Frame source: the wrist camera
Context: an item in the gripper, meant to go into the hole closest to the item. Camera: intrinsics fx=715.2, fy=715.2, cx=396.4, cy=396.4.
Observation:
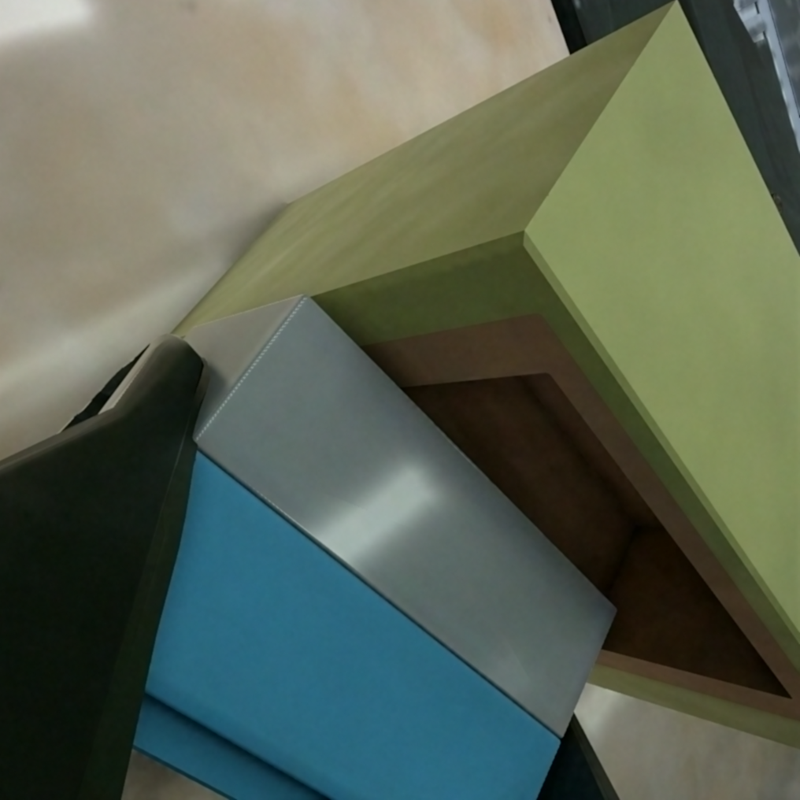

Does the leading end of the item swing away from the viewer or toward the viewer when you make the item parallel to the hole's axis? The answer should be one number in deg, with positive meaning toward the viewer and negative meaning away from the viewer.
-4

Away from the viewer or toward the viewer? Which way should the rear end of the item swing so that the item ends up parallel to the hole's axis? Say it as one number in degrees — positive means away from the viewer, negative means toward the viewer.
-4

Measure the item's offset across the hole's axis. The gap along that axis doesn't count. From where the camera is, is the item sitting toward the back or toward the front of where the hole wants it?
front

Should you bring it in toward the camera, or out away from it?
Out away from it

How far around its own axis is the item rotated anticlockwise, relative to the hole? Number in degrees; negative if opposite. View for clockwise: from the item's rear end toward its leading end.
1

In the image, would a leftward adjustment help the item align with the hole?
No

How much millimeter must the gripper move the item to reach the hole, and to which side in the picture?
24.7 mm to the right

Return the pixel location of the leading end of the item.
(408, 469)

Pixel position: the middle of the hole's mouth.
(572, 547)

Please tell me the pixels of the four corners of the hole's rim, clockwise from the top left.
(347, 392), (548, 372), (793, 699), (586, 645)

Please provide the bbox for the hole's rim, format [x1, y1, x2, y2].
[347, 372, 793, 699]

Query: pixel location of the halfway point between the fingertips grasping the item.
(298, 587)

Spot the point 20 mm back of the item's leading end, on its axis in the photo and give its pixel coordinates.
(331, 596)

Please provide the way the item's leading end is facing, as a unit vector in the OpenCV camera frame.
[0.50, -0.77, 0.39]

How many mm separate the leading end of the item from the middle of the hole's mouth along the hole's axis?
3.2 mm

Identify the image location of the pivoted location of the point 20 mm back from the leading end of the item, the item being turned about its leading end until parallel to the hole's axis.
(330, 594)

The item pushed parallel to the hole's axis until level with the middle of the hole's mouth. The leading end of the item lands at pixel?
(419, 451)

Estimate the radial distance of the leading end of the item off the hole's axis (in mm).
24.9
